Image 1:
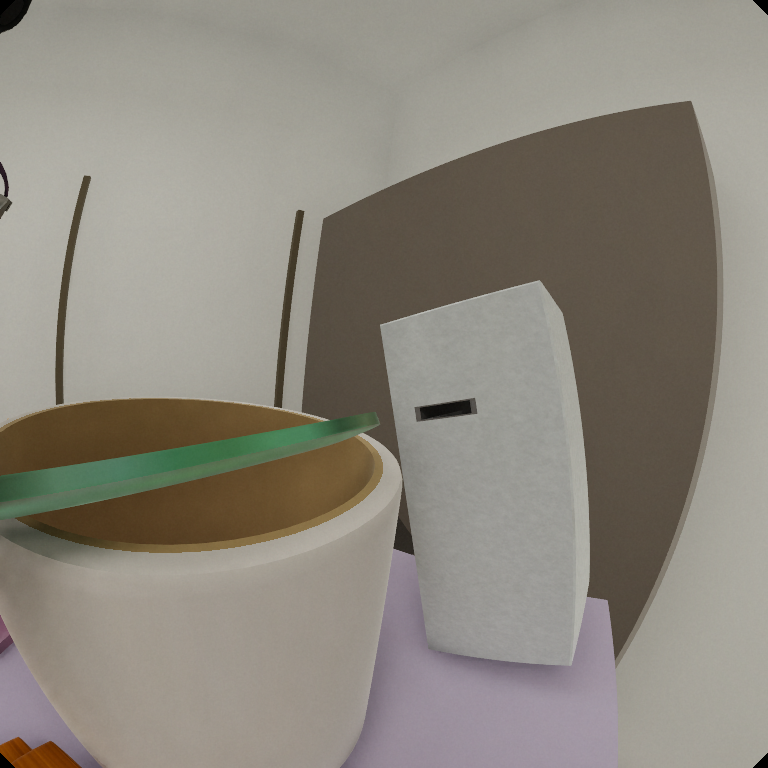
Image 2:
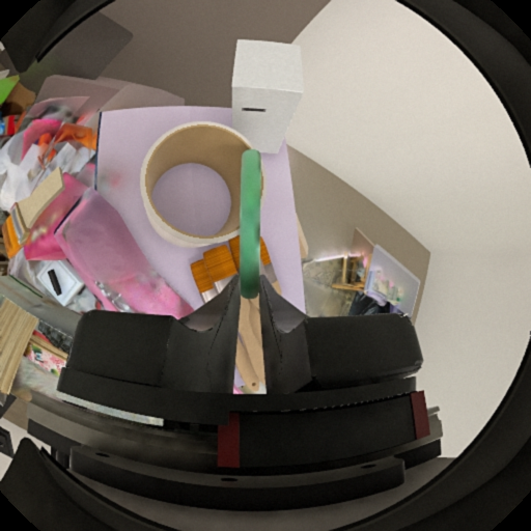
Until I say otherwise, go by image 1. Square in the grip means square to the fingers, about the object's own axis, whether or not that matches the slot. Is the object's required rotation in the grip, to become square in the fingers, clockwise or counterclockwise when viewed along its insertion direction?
Clockwise
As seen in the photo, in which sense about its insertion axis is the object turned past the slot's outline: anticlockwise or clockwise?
anticlockwise
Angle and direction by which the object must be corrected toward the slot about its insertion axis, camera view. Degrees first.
14° clockwise
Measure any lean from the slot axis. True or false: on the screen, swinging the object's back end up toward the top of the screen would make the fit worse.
False
